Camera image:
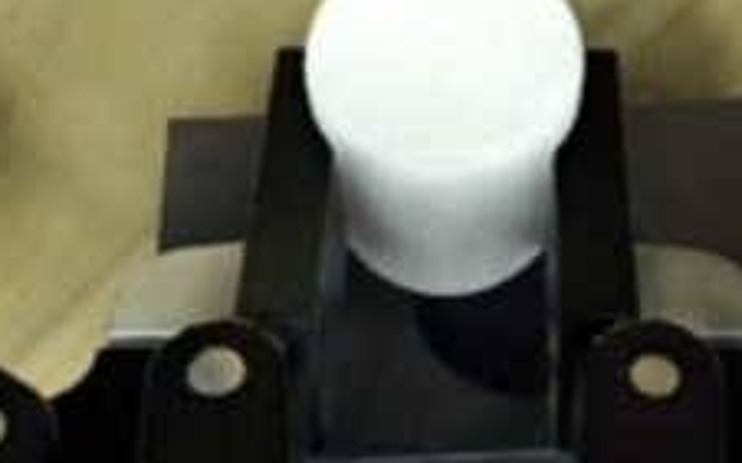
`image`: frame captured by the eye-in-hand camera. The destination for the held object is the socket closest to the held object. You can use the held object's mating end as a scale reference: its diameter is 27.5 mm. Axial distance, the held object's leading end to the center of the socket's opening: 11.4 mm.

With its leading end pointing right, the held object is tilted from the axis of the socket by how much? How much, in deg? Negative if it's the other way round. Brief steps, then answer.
Leading end at (447, 194)
30 mm back along its center line: (444, 56)
If it were straight, that would be at (442, 56)
The difference has a component of 2.1 px right
At about 10.01 px/mm, that's 2.1 / 10.01 = 0.2 mm
Its tail end leans asin(0.2 / 30) = 0° that way
=> 0

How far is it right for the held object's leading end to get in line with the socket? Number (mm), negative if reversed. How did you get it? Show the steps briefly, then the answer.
Leading end at (447, 194), socket at (530, 276)
Gap along the axis ≈ 11.4 mm
Pushed straight in, it lands at (449, 236)
Its miss has a component of 81.4 px left
Scale that way ≈ 8.23 px/mm
Offset = 81.4 / 8.23 = 9.9 mm
=> 9.9

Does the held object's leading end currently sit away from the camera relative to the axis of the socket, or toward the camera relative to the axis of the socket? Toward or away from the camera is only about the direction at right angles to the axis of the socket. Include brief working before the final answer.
Leading end at (447, 194), socket at (530, 276)
Gap along the axis ≈ 11.4 mm
Pushed straight in, it lands at (449, 236)
Its miss has a component of 38.9 px away from the camera
Scale that way ≈ 7.58 px/mm
Offset = 38.9 / 7.58 = 5.1 mm
=> away

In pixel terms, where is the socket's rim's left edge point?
(405, 275)

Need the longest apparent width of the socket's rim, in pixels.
249 px

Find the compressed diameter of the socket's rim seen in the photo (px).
230 px

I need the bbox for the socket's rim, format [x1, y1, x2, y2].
[405, 166, 654, 396]

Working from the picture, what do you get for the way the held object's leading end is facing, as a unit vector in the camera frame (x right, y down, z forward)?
[-0.02, 0.57, 0.82]
